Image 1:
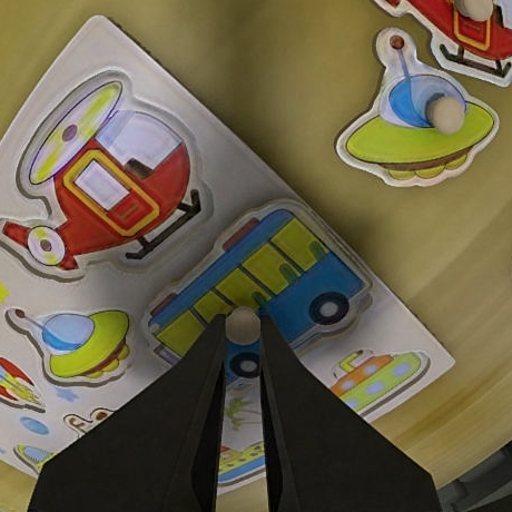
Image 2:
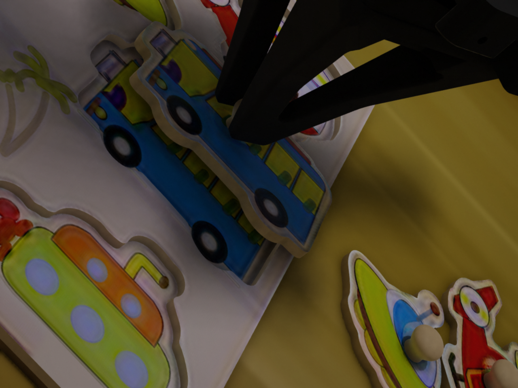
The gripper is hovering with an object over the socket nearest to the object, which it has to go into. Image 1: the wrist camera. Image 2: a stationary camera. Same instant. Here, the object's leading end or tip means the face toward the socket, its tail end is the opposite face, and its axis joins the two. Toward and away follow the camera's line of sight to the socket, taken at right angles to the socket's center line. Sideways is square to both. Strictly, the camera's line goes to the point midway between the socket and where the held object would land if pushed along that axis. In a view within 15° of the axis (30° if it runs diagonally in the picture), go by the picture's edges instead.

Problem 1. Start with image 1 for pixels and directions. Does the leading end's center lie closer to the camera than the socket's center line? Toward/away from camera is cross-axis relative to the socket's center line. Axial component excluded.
yes
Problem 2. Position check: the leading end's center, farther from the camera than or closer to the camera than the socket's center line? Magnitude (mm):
closer, 15.2 mm
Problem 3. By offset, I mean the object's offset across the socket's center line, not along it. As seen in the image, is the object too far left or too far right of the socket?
Too far left
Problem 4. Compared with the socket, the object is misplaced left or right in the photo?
Left
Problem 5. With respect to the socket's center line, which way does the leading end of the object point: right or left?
right
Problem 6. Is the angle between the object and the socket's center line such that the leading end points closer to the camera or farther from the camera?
farther
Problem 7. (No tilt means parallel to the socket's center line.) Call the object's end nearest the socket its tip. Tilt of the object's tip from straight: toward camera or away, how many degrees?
Away, 4.6°
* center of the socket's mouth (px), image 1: [261, 335]
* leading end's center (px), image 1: [245, 313]
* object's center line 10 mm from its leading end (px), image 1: [244, 331]
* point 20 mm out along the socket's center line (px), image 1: [267, 375]
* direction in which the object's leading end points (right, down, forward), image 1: [-0.01, -0.33, 0.94]
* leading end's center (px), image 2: [225, 135]
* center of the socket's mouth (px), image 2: [185, 151]
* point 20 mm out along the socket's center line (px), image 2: [230, 116]
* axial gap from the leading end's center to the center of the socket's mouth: 4.2 mm
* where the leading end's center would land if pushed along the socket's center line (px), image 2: [216, 142]
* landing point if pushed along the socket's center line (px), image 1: [244, 305]
